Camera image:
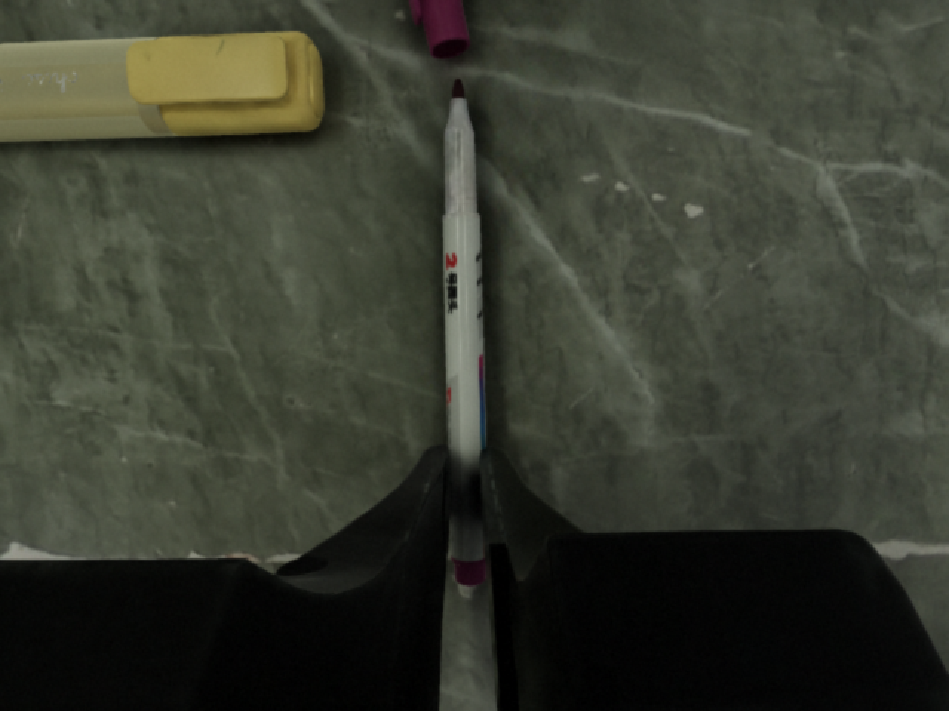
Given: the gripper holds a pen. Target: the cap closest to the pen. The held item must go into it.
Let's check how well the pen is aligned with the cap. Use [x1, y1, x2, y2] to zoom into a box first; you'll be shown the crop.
[360, 0, 560, 200]
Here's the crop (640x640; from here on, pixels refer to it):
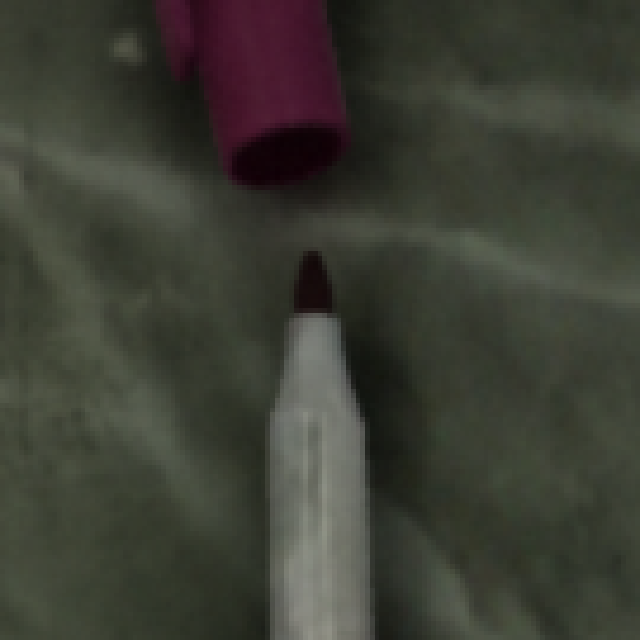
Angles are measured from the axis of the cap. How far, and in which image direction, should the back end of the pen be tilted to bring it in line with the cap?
11° to the right
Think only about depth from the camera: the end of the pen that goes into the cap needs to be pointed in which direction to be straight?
Toward the camera
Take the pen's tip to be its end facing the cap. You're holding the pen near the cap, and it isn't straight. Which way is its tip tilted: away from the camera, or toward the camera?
away
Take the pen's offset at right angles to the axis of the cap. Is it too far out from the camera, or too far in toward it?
Too far in toward the camera, 1.9 mm.
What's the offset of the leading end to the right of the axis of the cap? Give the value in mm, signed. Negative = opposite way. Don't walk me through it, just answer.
0.3
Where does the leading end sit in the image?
(312, 252)
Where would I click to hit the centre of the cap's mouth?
(287, 156)
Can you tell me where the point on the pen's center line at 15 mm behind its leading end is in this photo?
(316, 441)
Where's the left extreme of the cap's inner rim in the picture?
(231, 171)
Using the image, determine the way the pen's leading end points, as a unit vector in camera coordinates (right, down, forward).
[-0.02, -1.00, -0.08]
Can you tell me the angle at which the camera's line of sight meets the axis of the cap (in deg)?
66°
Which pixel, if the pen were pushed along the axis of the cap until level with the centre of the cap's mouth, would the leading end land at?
(288, 145)
